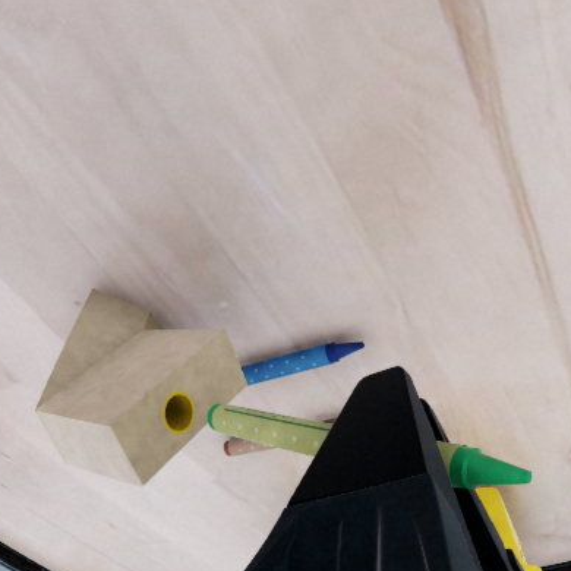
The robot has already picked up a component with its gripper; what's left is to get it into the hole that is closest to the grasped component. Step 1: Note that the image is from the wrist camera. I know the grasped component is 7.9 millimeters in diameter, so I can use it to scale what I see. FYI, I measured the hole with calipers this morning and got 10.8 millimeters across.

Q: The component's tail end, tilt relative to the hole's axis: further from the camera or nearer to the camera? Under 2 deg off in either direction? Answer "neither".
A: Nearer
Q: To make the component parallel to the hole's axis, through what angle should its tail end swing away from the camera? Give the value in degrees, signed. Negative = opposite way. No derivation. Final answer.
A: 11
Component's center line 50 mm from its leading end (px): (349, 445)
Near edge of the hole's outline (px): (165, 410)
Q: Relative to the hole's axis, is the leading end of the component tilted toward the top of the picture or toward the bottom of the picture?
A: Up
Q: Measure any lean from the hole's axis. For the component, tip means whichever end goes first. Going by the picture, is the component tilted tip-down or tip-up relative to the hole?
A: tip-up
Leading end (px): (218, 417)
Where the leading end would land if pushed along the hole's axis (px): (179, 412)
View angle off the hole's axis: 41 deg
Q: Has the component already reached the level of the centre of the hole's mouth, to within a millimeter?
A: No
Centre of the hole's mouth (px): (179, 412)
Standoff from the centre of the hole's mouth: 16.5 mm
